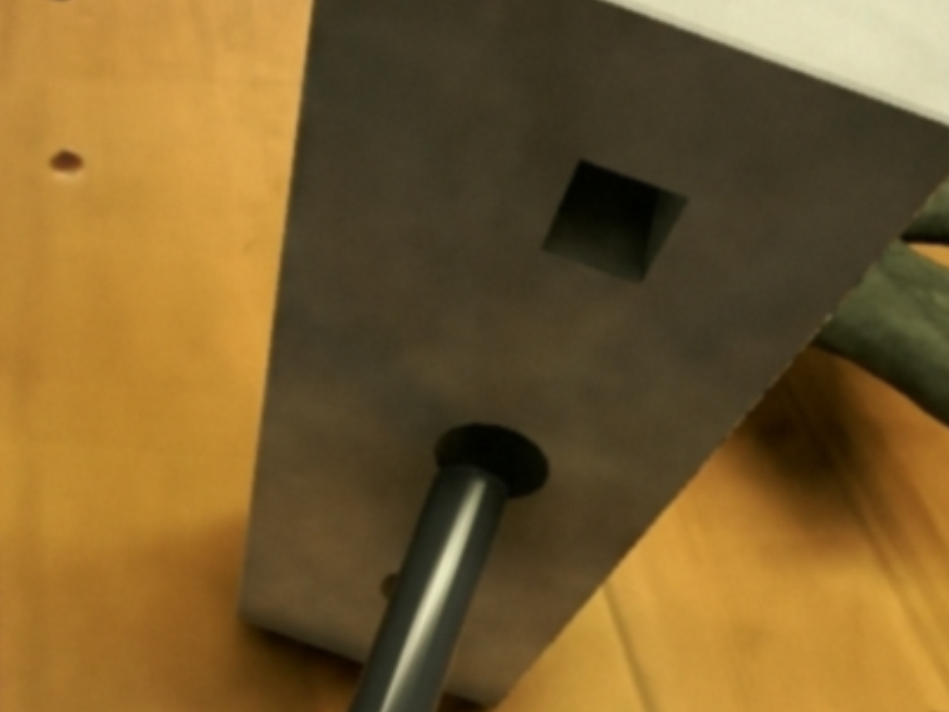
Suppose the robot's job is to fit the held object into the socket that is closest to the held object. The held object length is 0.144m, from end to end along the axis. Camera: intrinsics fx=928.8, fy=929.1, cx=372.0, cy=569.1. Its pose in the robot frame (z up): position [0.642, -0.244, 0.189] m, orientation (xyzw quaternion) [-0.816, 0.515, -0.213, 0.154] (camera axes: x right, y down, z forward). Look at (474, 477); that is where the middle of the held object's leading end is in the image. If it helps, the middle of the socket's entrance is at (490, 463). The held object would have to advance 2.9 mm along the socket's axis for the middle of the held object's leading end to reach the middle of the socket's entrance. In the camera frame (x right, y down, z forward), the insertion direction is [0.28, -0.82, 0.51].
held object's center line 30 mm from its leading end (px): (408, 667)
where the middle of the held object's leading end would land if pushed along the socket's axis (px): (479, 462)

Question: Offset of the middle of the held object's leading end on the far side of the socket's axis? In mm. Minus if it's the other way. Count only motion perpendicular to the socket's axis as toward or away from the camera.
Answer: 0.6

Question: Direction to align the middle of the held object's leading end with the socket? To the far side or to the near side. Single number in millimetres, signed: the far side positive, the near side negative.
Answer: -0.6

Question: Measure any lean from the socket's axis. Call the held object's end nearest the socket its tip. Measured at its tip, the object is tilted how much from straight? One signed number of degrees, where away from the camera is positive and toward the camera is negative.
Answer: -14°

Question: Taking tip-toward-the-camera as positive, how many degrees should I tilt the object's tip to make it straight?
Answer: -14 degrees

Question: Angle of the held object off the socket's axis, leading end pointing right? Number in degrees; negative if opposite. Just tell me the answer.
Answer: 3

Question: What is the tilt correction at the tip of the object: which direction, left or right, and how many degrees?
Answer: Left, 3°

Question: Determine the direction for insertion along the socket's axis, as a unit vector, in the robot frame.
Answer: [0.99, 0.11, 0.00]

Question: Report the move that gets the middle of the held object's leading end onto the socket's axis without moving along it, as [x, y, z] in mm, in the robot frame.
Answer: [0.2, -1.6, 0.8]

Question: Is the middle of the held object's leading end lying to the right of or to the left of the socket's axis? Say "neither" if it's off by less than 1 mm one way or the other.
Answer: left

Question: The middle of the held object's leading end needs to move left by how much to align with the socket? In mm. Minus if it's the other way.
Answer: -1.7

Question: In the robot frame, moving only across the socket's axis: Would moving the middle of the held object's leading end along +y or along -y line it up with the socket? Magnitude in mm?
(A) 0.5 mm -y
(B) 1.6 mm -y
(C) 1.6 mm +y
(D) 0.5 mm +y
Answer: B
